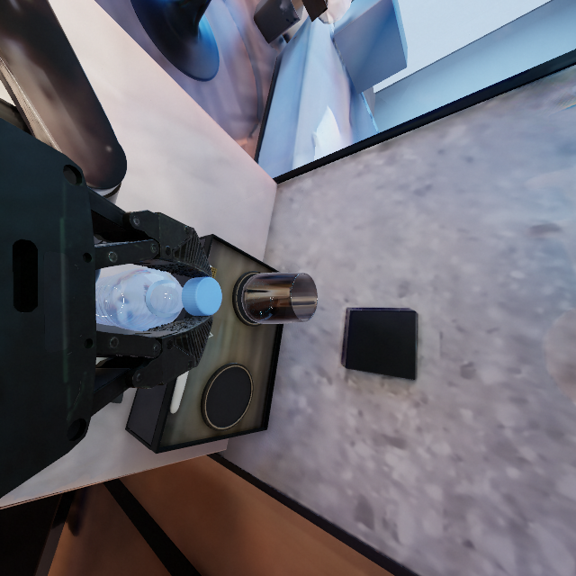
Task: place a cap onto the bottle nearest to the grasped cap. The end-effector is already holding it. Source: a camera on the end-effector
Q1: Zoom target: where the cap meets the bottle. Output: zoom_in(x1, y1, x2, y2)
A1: zoom_in(140, 250, 240, 350)
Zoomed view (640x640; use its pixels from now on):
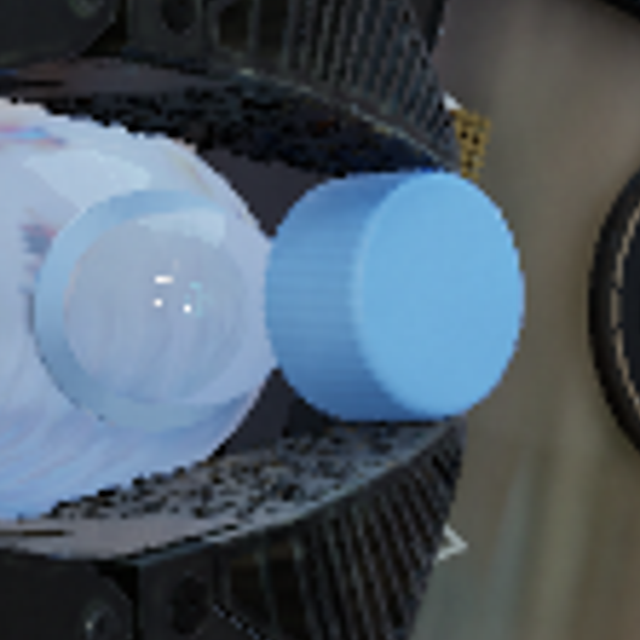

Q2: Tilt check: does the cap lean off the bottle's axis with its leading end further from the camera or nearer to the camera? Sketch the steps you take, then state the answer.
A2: Leading end at (358, 297)
10 mm back along its center line: (422, 295)
If it were straight, that would be at (405, 295)
The difference has a component of 18.3 px further from the camera
At about 7.26 px/mm, that's 18.3 / 7.26 = 2.5 mm
Its back end leans asin(2.5 / 10) = 14° that way, so its leading end points nearer to the camera
=> Nearer

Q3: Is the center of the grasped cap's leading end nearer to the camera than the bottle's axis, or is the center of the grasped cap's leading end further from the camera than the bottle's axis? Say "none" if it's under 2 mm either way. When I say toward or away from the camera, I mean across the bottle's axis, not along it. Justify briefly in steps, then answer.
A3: Leading end at (358, 297), bottle at (202, 307)
Gap along the axis ≈ 21.6 mm
Pushed straight on, it lands at (268, 301)
Its miss has a component of 65.4 px further from the camera
Scale that way ≈ 7.43 px/mm
Offset = 65.4 / 7.43 = 8.8 mm
=> Further
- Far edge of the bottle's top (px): (295, 303)
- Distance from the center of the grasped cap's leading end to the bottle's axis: 8.8 mm
